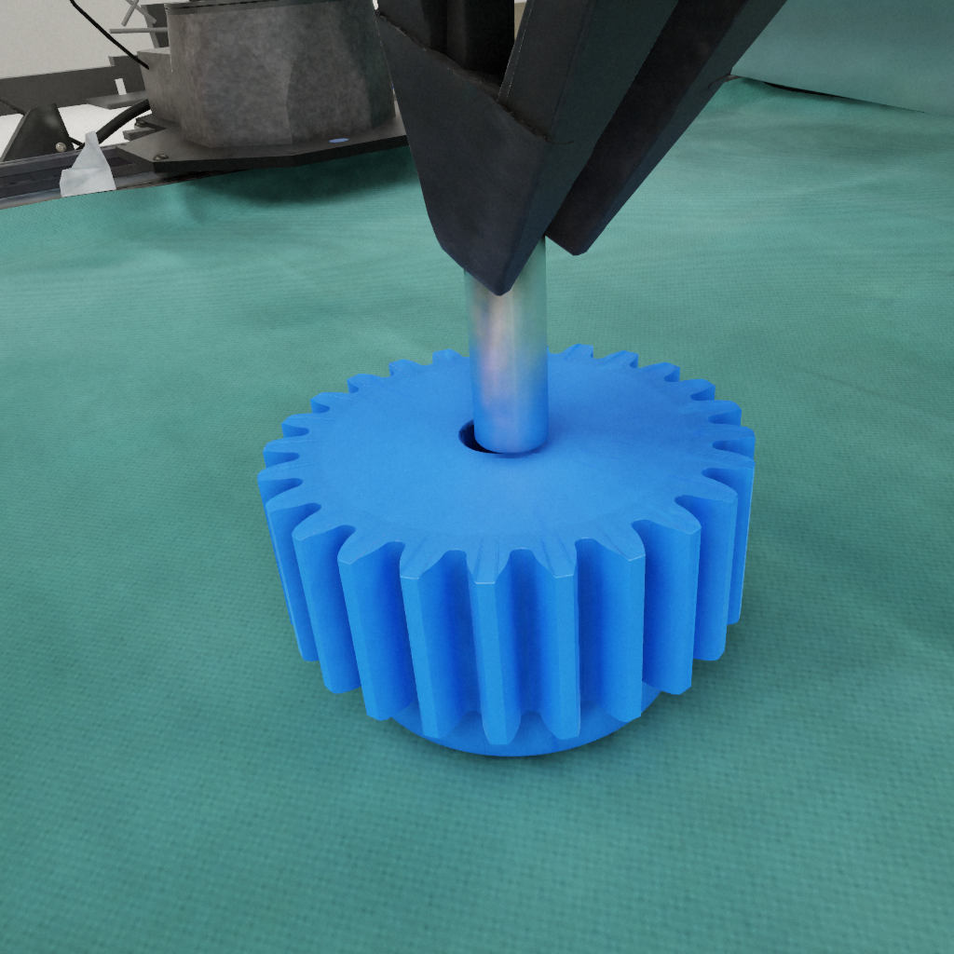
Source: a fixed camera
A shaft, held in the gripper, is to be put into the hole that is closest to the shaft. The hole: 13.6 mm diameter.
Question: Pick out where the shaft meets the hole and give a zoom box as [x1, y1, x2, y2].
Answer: [360, 270, 660, 570]
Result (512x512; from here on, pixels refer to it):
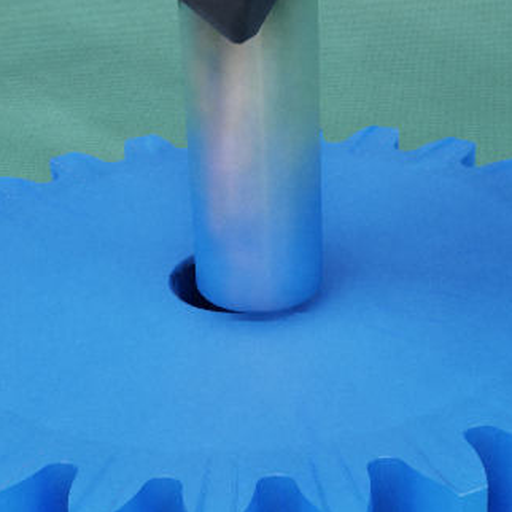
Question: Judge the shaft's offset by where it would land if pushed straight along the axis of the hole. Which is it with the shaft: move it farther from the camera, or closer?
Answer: Move it farther from the camera, 3.7 mm.
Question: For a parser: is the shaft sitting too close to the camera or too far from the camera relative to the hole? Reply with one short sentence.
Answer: It is too close to the camera.
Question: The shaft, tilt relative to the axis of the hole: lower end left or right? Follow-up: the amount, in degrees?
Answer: 1° left
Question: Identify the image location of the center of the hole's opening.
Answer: (243, 276)
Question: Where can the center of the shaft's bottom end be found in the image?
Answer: (259, 284)
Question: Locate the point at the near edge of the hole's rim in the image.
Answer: (245, 309)
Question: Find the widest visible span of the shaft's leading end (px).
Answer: 126
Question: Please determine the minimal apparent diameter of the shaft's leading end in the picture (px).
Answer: 60
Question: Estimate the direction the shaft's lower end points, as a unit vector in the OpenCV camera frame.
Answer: [0.06, 0.86, 0.52]
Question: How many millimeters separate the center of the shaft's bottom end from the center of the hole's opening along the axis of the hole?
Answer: 0.9 mm
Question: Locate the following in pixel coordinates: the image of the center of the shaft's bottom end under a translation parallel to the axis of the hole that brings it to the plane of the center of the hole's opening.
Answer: (260, 292)
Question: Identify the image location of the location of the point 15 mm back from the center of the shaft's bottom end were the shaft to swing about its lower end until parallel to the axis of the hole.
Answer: (250, 137)
